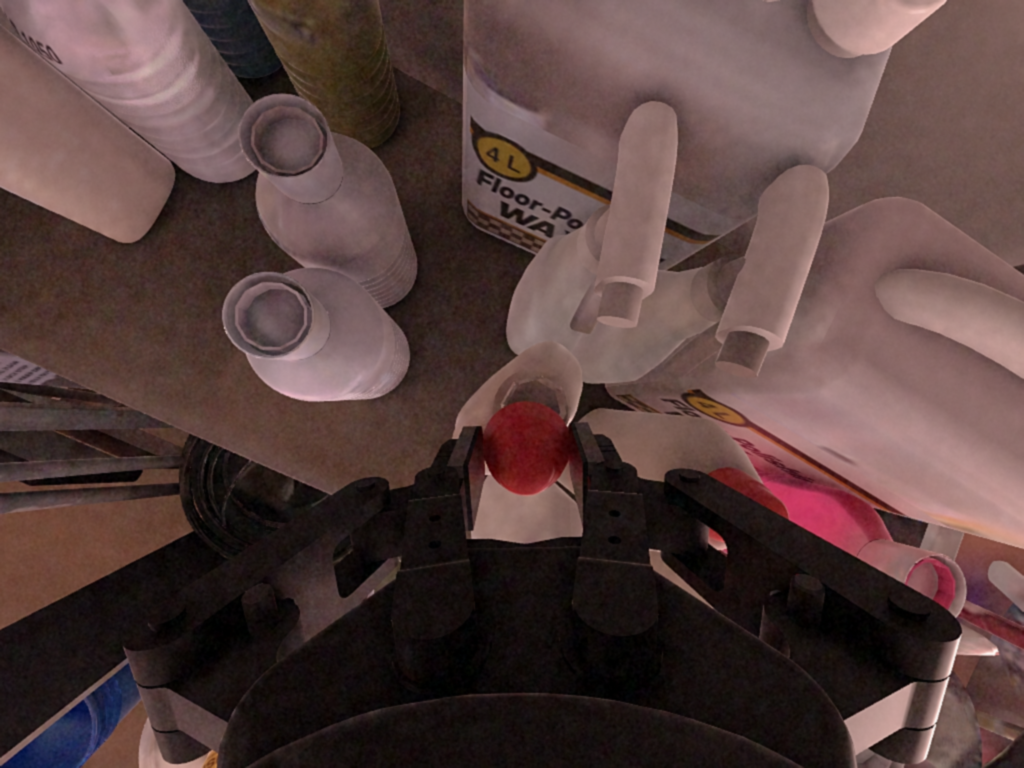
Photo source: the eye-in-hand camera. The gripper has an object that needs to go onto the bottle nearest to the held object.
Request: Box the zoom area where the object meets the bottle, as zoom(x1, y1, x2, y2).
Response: zoom(430, 370, 660, 600)
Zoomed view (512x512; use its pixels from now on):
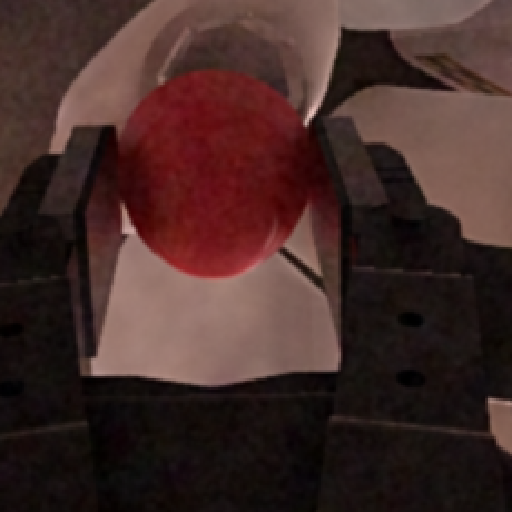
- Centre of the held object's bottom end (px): [214, 166]
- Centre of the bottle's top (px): [237, 86]
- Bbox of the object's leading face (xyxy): [116, 69, 313, 261]
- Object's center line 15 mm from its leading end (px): [213, 190]
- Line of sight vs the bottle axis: 11 degrees
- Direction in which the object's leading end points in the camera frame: [0.04, -0.12, 0.99]

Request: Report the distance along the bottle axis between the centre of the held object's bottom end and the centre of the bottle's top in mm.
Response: Can't tell exactly when looking along the axis: probably 4 to 23 mm. A look from the side would help.
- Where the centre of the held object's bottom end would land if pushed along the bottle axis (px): [206, 160]

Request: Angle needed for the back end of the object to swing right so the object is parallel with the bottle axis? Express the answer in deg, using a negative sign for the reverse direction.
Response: 10

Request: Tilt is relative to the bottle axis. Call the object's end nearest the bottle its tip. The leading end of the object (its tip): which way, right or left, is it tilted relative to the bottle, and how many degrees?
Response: Right, 10°

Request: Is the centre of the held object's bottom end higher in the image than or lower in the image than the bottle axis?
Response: Lower

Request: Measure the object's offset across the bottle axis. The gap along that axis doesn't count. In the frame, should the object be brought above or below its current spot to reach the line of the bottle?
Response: Above

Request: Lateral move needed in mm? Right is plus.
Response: 6.1 mm

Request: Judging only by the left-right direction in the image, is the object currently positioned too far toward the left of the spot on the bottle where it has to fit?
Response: Yes

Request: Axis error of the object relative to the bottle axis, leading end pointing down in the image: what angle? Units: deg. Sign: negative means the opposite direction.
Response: -8

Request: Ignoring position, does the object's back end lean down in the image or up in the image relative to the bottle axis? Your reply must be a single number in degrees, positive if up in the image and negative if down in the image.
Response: -8
